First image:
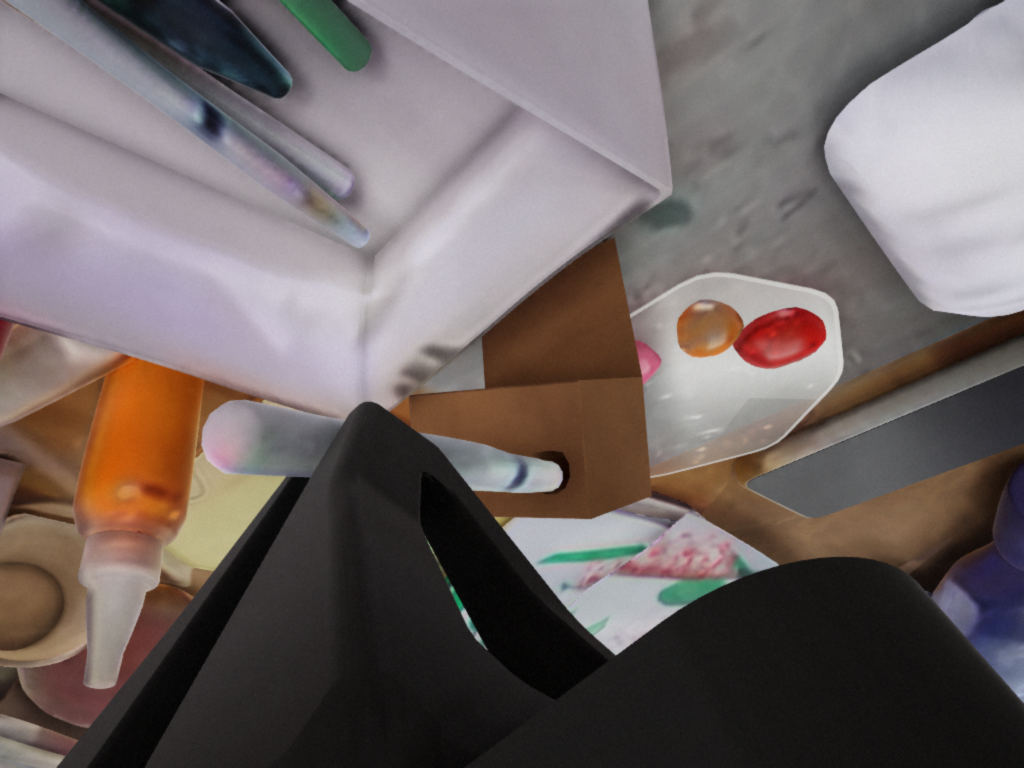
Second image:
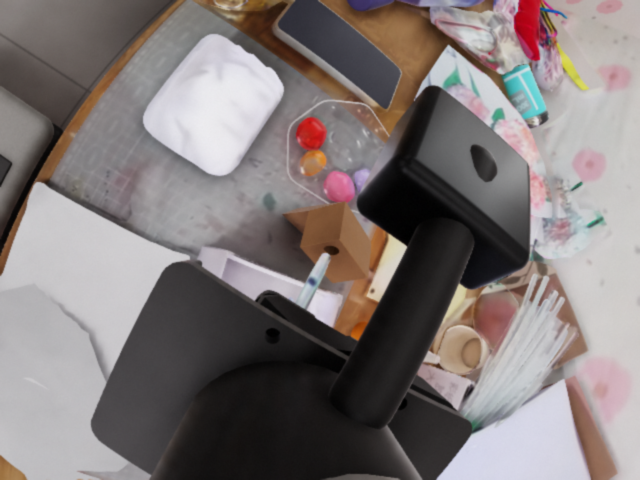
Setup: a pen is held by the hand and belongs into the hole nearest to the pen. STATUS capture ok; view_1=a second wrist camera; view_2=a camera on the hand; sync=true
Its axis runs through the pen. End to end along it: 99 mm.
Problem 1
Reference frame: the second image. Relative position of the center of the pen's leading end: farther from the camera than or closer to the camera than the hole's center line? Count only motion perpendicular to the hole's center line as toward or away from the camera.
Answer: Closer

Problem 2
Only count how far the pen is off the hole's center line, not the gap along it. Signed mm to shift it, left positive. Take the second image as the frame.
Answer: -2 mm

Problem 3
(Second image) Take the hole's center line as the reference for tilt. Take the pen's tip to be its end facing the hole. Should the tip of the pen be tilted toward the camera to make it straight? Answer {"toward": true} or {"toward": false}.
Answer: {"toward": true}

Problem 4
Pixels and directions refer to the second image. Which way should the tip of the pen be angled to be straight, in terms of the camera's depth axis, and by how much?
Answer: Toward the camera, 3°

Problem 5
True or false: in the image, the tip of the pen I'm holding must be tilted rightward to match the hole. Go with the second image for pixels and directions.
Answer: False

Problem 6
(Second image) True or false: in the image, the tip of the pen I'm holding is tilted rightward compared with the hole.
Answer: True

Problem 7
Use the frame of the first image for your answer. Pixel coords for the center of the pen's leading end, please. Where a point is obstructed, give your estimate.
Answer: [551, 476]

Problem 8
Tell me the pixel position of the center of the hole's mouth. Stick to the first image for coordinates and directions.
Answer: [549, 470]

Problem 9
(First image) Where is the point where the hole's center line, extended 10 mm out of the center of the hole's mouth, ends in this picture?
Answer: [526, 475]

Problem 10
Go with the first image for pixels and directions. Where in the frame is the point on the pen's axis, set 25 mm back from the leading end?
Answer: [504, 470]

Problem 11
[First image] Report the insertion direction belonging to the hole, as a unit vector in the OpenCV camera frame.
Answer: [0.55, -0.03, 0.84]

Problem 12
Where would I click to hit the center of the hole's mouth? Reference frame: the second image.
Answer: [331, 250]

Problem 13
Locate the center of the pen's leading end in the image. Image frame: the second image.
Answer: [327, 255]

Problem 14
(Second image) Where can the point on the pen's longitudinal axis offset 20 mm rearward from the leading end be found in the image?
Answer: [315, 277]

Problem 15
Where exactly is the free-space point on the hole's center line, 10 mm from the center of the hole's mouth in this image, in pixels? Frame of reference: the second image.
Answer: [329, 262]

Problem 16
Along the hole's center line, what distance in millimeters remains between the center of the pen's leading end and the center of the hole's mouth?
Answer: 7 mm

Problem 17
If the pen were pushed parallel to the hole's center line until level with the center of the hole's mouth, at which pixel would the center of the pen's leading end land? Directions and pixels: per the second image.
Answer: [328, 246]

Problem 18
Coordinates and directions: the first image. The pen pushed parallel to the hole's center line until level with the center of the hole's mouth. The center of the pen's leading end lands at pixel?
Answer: [567, 472]

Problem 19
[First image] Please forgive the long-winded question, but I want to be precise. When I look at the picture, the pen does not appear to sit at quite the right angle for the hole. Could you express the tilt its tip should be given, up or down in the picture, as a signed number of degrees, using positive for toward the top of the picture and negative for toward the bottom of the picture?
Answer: +8°

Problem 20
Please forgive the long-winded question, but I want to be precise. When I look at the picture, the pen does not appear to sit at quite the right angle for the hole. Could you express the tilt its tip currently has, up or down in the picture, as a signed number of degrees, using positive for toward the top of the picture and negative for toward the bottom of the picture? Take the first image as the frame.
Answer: -8°
